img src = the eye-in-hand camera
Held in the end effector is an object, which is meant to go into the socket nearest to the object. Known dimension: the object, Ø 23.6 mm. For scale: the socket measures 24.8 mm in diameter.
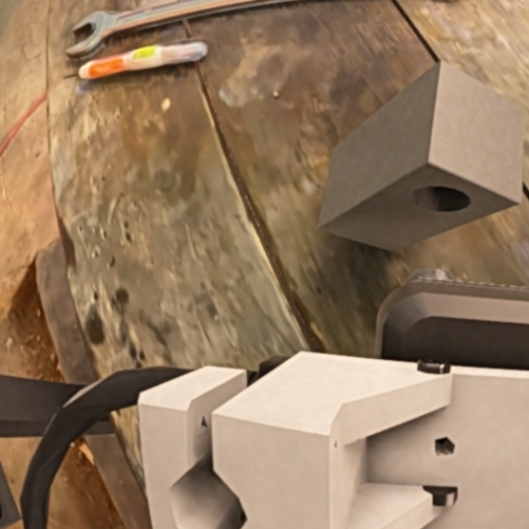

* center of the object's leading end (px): [434, 271]
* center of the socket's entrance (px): [440, 199]
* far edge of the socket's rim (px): [439, 211]
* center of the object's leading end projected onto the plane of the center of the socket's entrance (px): [440, 206]
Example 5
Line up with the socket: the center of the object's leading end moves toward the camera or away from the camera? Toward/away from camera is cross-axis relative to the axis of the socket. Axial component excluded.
toward
